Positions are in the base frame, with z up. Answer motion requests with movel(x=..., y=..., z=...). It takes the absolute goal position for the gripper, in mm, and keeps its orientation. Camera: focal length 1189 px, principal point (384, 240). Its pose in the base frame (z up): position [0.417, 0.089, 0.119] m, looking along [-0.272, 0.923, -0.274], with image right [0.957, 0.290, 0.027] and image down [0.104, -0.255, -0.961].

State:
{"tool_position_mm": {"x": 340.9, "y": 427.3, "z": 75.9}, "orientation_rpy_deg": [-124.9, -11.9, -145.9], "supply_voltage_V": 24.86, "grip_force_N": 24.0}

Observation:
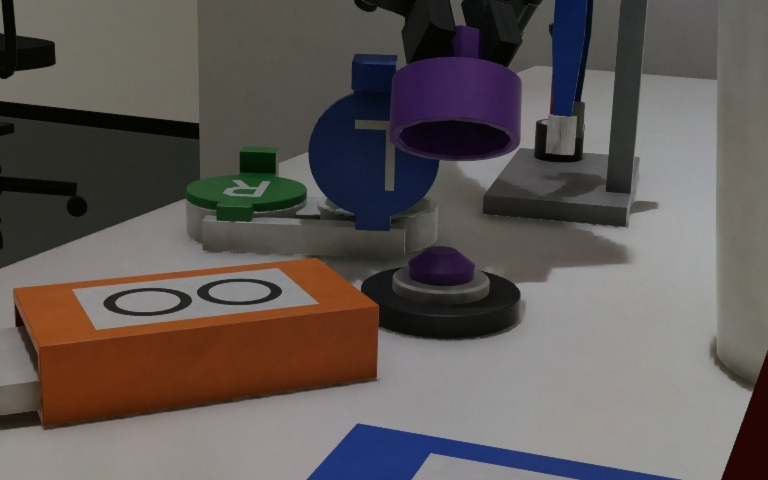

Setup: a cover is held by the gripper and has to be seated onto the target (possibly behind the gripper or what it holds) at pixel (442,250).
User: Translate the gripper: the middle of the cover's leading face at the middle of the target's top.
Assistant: movel(x=338.6, y=427.5, z=42.6)

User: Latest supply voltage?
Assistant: 24.86 V

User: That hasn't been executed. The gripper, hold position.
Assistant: movel(x=340.9, y=427.3, z=75.9)
